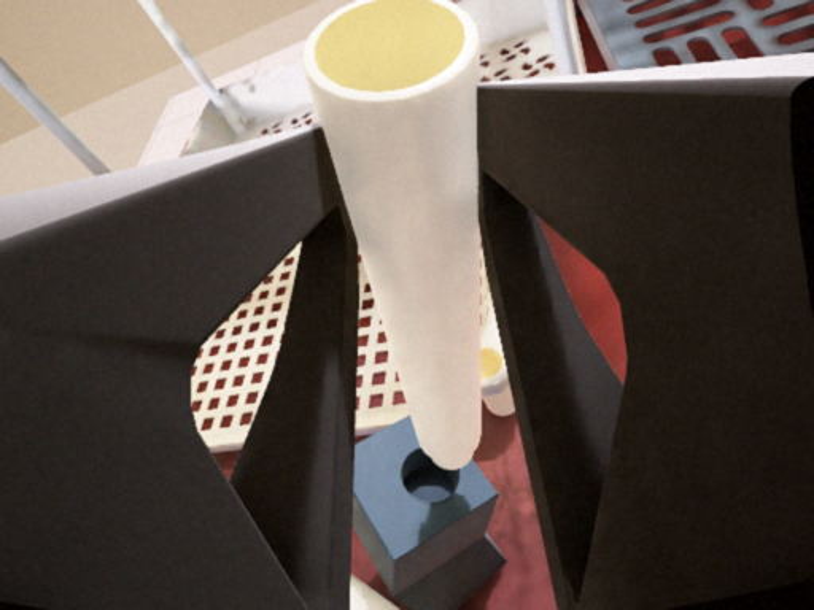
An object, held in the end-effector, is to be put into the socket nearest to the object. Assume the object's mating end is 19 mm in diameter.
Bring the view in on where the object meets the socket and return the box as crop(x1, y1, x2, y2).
crop(290, 260, 590, 560)
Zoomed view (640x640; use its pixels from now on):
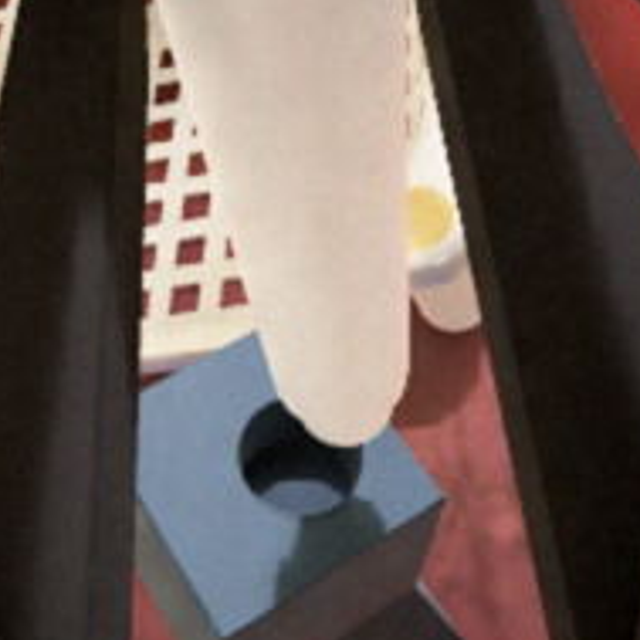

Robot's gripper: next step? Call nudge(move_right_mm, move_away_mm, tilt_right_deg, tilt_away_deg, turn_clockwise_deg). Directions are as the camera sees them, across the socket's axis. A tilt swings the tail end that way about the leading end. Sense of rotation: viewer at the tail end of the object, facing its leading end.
nudge(-5.6, 1.1, 6, 10, 0)
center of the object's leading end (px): (344, 396)
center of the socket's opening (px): (300, 453)
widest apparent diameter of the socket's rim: 127 px
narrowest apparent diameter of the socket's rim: 118 px
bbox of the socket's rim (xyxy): [237, 396, 363, 515]
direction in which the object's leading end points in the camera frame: [0.11, 0.52, 0.84]
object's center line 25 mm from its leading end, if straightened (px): (359, 309)
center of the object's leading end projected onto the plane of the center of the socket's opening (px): (332, 466)
